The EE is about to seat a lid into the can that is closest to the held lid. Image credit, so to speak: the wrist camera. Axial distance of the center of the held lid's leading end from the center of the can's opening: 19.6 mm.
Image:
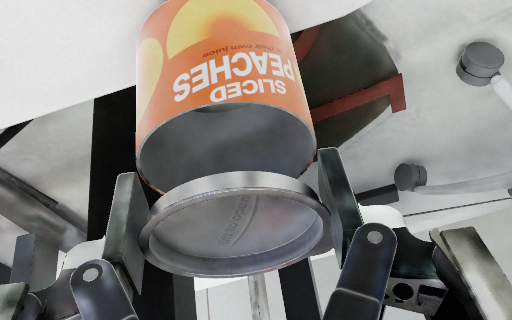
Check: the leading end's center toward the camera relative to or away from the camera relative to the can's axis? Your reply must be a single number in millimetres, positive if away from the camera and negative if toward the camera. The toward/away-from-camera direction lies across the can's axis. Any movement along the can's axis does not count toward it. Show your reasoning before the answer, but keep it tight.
Leading end at [235, 219], can at [228, 159]
Gap along the axis ≈ 19.6 mm
Pushed straight in, it lands at [229, 172]
Its miss has a component of 13.6 px away from the camera
Scale that way ≈ 1.52 px/mm
Offset = 13.6 / 1.52 = 8.9 mm
Final answer: +8.9
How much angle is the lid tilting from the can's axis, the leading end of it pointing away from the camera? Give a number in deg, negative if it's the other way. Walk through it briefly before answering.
Leading end at [235, 219]
10 mm back along its center line: [238, 246]
If it were straight, that would be at [238, 246]
The difference has a component of 0.2 px toward the camera
At about 1.23 px/mm, that's 0.2 / 1.23 = 0.2 mm
Its back end leans asin(0.2 / 10) = 1° that way, so its leading end points away from the camera
Final answer: +1
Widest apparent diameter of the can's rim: 173 px
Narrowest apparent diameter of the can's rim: 98 px
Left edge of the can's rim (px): [140, 169]
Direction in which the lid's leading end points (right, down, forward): [-0.12, -0.81, 0.57]
